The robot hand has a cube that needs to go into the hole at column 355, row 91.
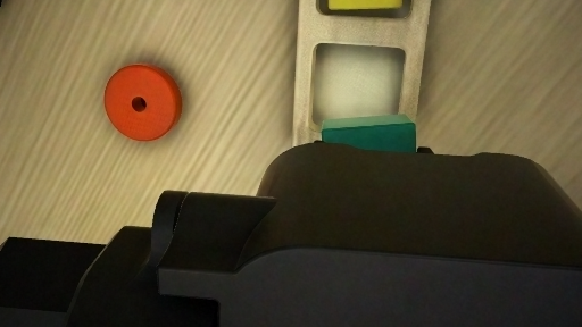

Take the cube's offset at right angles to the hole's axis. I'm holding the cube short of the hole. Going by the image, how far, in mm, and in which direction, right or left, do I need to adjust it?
6.3 mm, left
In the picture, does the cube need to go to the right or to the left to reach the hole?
It needs to go to the left.
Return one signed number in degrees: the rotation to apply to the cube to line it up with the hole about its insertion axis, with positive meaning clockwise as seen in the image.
8
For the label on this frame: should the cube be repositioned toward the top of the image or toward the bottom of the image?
Top
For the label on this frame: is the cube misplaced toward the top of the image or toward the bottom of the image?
Bottom
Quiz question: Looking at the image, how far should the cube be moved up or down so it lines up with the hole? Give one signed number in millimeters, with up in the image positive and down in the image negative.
+22.9 mm
